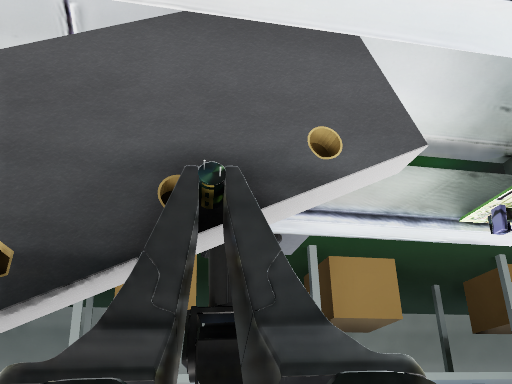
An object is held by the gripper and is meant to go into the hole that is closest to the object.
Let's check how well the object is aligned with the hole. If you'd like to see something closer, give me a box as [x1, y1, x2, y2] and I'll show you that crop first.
[140, 100, 320, 280]
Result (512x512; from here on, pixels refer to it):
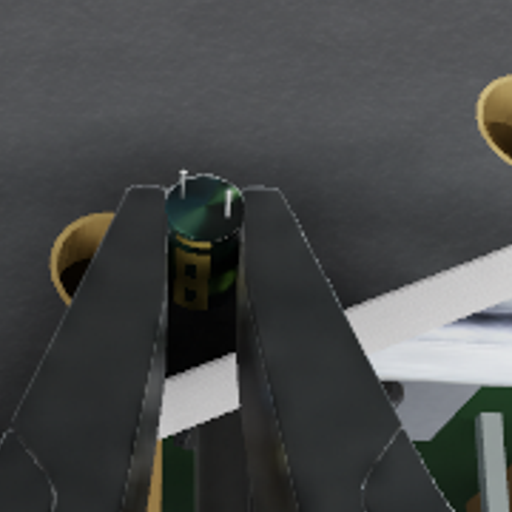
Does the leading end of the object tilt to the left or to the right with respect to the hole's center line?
right
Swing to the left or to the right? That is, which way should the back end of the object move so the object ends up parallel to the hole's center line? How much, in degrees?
right, 10.3°
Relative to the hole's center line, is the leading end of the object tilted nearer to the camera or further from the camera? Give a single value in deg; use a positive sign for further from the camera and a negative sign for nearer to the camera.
-8.3
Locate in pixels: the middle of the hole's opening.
(109, 267)
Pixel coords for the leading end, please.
(201, 280)
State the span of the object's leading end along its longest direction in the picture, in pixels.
78 px
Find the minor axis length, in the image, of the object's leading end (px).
65 px
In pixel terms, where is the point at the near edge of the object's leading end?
(189, 312)
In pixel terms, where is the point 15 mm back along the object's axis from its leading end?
(205, 195)
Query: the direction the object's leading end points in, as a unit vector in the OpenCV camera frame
[-0.10, 0.57, 0.82]
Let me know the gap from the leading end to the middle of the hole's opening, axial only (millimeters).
4.2 mm
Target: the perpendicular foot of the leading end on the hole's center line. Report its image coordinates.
(114, 251)
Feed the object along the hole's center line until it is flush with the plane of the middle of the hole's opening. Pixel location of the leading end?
(194, 295)
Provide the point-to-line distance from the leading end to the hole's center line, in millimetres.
9.7 mm
